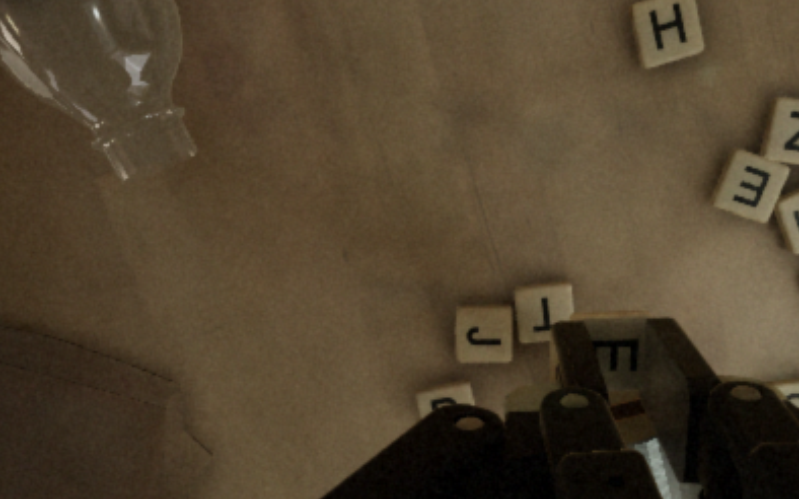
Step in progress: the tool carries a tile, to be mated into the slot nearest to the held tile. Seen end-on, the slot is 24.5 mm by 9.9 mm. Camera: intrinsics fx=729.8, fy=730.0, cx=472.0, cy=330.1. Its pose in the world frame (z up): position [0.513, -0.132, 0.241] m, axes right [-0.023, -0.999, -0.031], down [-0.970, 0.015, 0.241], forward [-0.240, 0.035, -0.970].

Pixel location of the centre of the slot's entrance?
[614, 413]

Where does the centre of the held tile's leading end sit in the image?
[609, 388]

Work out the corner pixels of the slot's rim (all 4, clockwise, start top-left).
[565, 418], [657, 394], [665, 407], [569, 432]

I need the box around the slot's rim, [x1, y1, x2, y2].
[565, 394, 665, 432]

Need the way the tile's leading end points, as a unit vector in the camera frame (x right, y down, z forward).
[0.04, 0.93, 0.36]

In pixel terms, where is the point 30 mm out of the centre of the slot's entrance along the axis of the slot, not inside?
[585, 302]

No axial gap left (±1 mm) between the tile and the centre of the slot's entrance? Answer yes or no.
No

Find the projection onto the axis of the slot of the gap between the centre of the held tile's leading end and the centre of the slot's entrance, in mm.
11 mm

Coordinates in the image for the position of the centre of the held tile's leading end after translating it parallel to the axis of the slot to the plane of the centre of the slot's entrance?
[619, 428]

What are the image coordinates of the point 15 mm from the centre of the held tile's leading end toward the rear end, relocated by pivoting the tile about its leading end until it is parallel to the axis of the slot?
[593, 330]

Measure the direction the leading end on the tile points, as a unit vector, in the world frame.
[-0.99, -0.01, -0.13]

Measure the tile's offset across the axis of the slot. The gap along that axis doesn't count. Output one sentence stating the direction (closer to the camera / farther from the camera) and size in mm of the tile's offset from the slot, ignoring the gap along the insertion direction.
The tile is 11 mm closer to the camera.

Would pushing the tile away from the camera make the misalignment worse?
No

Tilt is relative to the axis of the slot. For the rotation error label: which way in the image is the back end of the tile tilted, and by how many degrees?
Right, 15°

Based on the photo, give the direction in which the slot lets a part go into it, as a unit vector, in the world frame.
[-0.97, -0.26, 0.00]

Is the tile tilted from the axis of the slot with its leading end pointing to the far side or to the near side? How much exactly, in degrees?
Far side, 7°

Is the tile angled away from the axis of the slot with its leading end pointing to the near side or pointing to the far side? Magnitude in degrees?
Far side, 7°

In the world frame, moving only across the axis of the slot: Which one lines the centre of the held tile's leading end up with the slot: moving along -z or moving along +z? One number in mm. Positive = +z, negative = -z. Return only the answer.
-11
